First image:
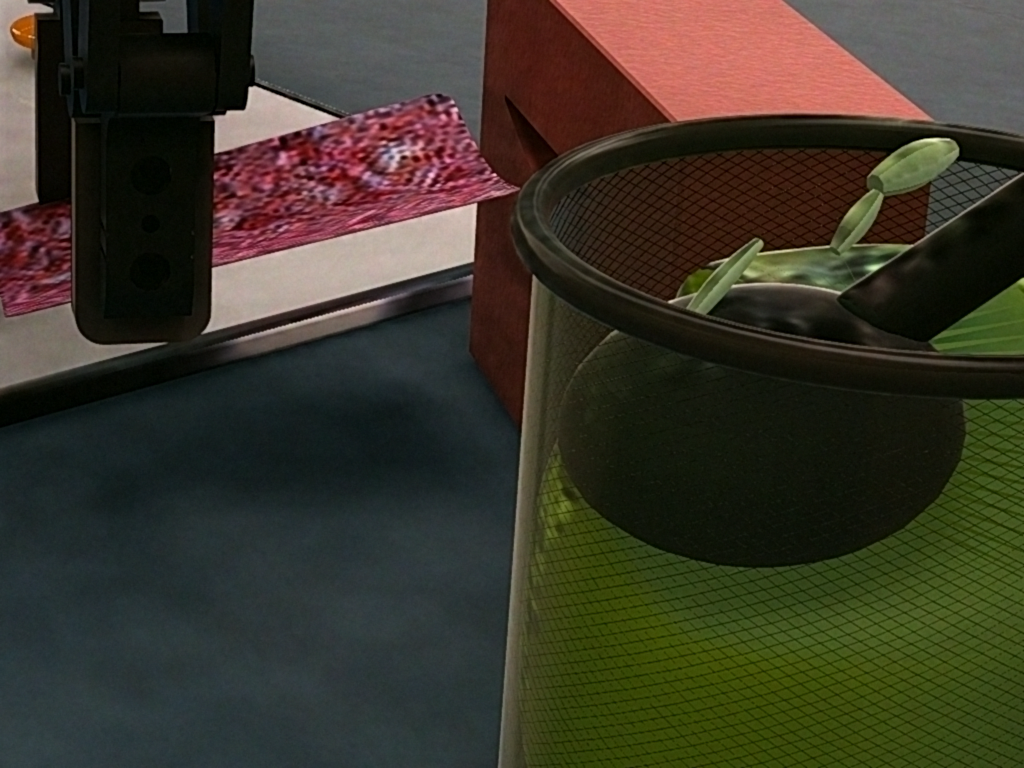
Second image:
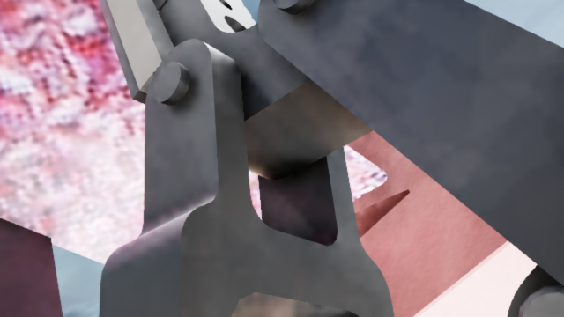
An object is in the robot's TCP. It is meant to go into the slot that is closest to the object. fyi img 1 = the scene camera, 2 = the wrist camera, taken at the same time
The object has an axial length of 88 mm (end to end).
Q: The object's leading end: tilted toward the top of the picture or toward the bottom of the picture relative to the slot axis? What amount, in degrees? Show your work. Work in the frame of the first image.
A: Leading end at (487, 153)
50 mm back along its center line: (211, 224)
If it were straight, that would be at (205, 163)
The difference has a component of 62.4 px toward the bottom of the picture
At about 5.83 px/mm, that's 62.4 / 5.83 = 10.7 mm
Its rear end leans asin(10.7 / 50) = 12° that way, so its leading end points toward the top of the picture
So: Up, 12°
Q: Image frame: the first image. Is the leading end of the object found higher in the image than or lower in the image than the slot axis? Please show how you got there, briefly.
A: Leading end at (487, 153), slot at (546, 166)
Gap along the axis ≈ 9.9 mm
Pushed straight in, it lands at (542, 151)
Its miss has a component of 15.2 px toward the top of the picture
Scale that way ≈ 5.7 px/mm
Offset = 15.2 / 5.7 = 2.7 mm
So: Higher
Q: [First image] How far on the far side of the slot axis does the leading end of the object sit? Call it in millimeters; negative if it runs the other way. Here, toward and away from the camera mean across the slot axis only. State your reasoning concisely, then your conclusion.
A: The first image: leading end at (487, 153), slot at (546, 166)
The second image: leading end at (310, 242), slot at (323, 252)
Let g be the gap along the axis, d the offset away from the first image's camera, and s the offset downward in the first image
s ≈ -2.7 mm
In the first image it looks 10.2 mm out along the axis: 0.96 g + 0.27 d = 10.2
In the second image it looks -1.4 mm across the axis (down is positive): -0.94 d - 0.34 s = -1.4
Solving: g = 9.9 mm, d = 2.5 mm
So: 2.5
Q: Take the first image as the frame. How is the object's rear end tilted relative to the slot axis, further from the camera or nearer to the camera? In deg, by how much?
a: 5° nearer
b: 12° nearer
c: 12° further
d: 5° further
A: d
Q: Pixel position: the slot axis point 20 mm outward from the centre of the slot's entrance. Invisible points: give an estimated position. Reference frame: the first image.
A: (435, 170)
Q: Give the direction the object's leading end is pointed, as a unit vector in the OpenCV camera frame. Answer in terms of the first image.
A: [0.95, -0.26, 0.16]
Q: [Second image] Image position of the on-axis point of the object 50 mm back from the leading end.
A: (139, 153)
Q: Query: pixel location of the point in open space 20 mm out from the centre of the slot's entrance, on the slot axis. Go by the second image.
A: (272, 237)
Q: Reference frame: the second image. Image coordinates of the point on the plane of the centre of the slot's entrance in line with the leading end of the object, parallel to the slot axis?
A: (334, 250)
